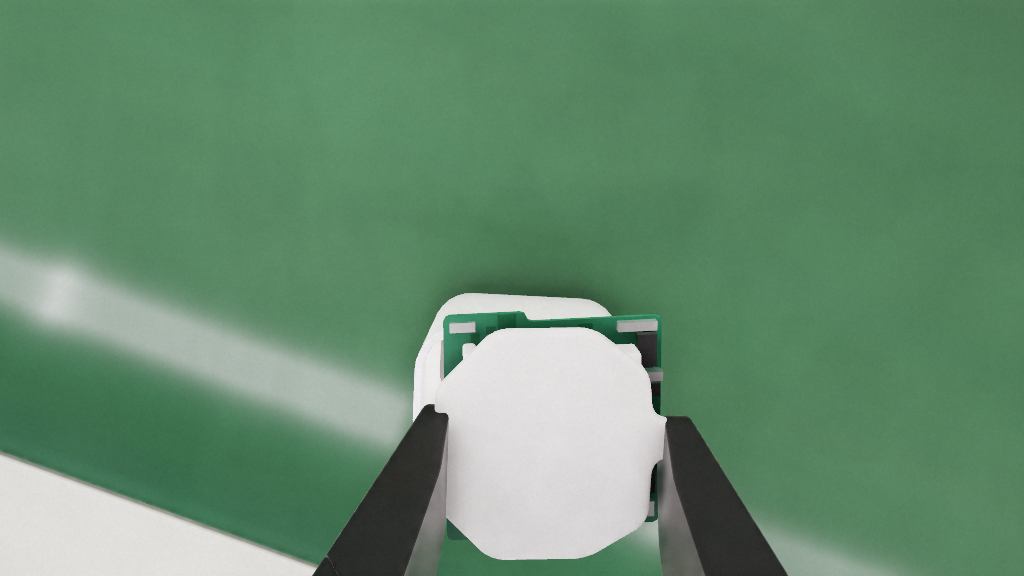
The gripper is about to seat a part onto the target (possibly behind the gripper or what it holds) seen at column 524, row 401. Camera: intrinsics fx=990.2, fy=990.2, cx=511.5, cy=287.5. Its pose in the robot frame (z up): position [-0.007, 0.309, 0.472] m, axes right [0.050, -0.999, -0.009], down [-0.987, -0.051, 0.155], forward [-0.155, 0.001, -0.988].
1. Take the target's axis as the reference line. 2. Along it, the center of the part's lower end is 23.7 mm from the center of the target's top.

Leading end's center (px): (552, 425)
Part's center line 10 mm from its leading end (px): (554, 444)
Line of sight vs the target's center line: 15.4°
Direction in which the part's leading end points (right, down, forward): [0.01, -0.15, 0.99]
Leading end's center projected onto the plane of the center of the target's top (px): (548, 389)

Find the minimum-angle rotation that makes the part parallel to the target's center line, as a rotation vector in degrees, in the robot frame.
[0, 0, 0]

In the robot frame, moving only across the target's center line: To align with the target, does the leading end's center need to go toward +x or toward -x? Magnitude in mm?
2.5 mm -x

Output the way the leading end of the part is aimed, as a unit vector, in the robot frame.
[-0.01, 0.00, -1.00]

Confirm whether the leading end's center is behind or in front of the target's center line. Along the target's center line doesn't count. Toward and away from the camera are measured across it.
In front

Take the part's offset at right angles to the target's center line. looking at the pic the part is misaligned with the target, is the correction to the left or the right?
to the left
